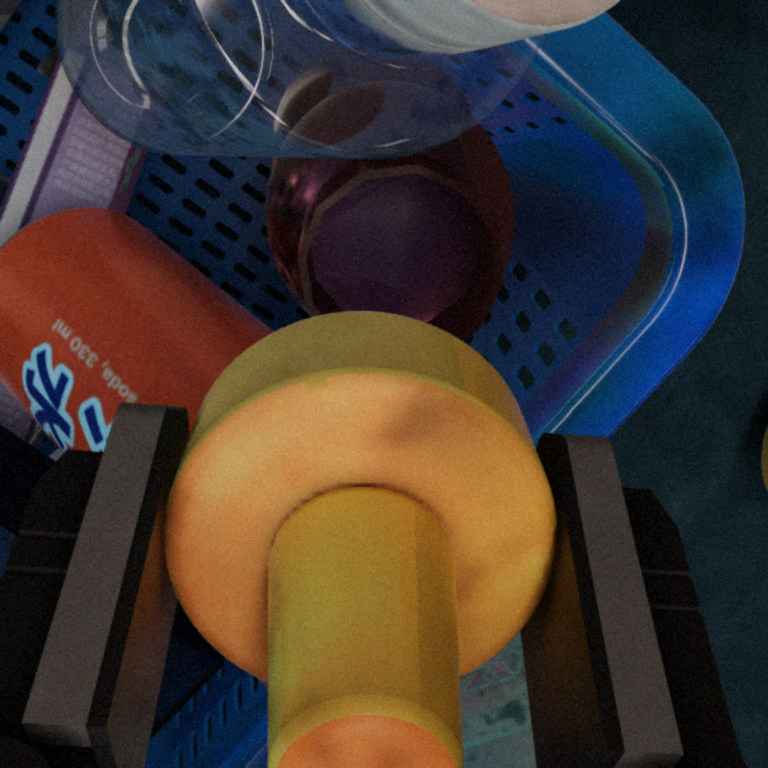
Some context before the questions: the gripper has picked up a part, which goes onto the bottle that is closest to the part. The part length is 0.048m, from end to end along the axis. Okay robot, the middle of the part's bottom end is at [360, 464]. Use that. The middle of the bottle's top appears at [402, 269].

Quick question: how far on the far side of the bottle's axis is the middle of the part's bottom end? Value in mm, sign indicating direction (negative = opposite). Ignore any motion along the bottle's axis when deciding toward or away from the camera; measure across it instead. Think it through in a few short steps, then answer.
Leading end at [360, 464], bottle at [402, 269]
Gap along the axis ≈ 51.3 mm
Pushed straight on, it lands at [355, 323]
Its miss has a component of 47.8 px away from the camera
Scale that way ≈ 5.56 px/mm
Offset = 47.8 / 5.56 = 8.6 mm
=> +8.6
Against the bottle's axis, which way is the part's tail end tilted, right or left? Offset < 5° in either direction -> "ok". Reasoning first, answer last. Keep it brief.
Leading end at [360, 464]
30 mm back along its center line: [363, 627]
If it were straight, that would be at [365, 621]
The difference has a component of 3.6 px left
At about 10.93 px/mm, that's 3.6 / 10.93 = 0.3 mm
Its tail end leans asin(0.3 / 30) = 1° that way, so its leading end points right
=> ok
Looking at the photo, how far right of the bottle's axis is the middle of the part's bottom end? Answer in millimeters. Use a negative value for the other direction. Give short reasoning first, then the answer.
Leading end at [360, 464], bottle at [402, 269]
Gap along the axis ≈ 51.3 mm
Pushed straight on, it lands at [355, 323]
Its miss has a component of 52.8 px left
Scale that way ≈ 5.82 px/mm
Offset = 52.8 / 5.82 = 9.1 mm
=> -9.1
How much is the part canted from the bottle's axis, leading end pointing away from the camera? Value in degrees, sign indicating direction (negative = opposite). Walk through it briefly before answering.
Leading end at [360, 464]
30 mm back along its center line: [363, 627]
If it were straight, that would be at [365, 621]
The difference has a component of 5.3 px away from the camera
At about 8.88 px/mm, that's 5.3 / 8.88 = 0.6 mm
Its tail end leans asin(0.6 / 30) = 1° that way, so its leading end points towards the camera
=> -1
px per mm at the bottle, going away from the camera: 5.7
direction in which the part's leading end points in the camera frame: [-0.03, -0.42, 0.91]
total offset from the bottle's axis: 12.5 mm
